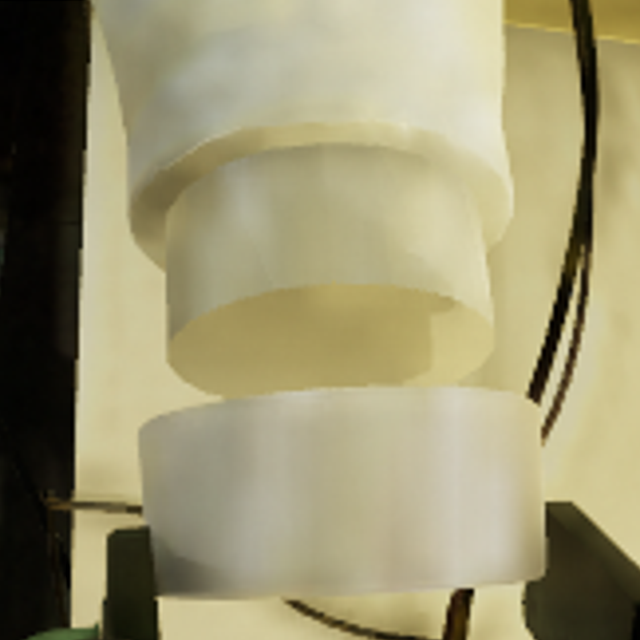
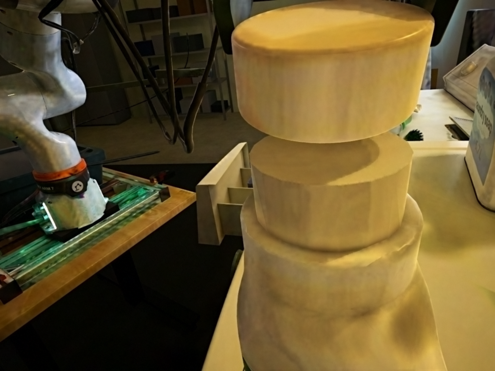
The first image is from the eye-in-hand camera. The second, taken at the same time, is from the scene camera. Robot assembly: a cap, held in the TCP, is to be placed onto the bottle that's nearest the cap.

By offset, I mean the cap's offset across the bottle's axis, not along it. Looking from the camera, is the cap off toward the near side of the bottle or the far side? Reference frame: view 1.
Near side

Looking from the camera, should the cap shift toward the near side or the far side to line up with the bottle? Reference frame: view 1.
Far side

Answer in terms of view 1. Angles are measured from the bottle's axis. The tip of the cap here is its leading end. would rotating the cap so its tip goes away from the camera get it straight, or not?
yes

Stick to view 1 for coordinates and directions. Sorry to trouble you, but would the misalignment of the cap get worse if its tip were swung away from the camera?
No

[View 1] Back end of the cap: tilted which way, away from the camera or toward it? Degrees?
Away from the camera, 11.5°
